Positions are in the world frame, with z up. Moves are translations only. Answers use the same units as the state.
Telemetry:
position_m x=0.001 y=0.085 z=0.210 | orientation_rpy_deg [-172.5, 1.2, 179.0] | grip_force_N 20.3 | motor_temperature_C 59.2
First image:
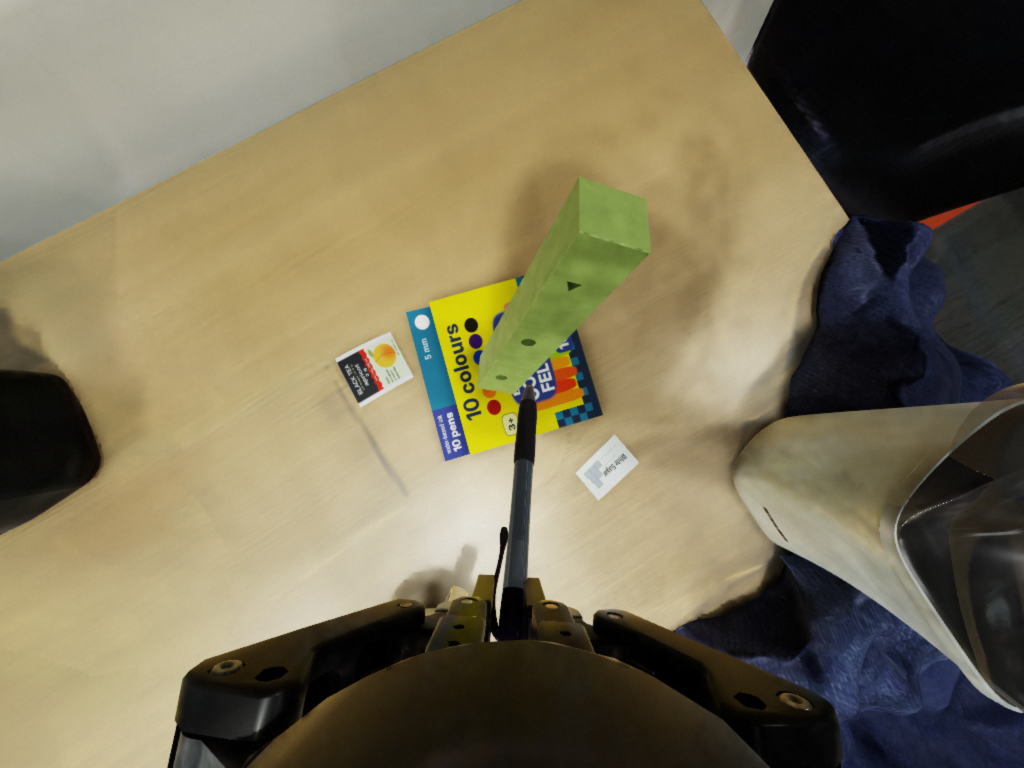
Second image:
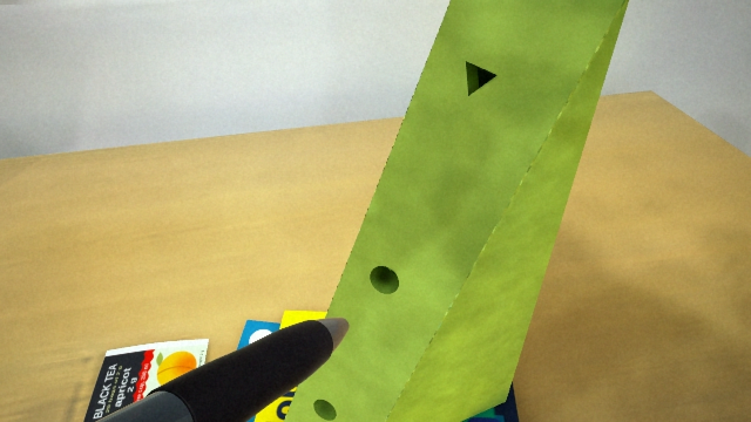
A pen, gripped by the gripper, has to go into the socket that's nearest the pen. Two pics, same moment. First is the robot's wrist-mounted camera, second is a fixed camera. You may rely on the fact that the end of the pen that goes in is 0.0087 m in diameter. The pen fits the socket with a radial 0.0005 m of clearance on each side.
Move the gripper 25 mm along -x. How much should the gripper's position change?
x=-0.025 y=0.000 z=0.000
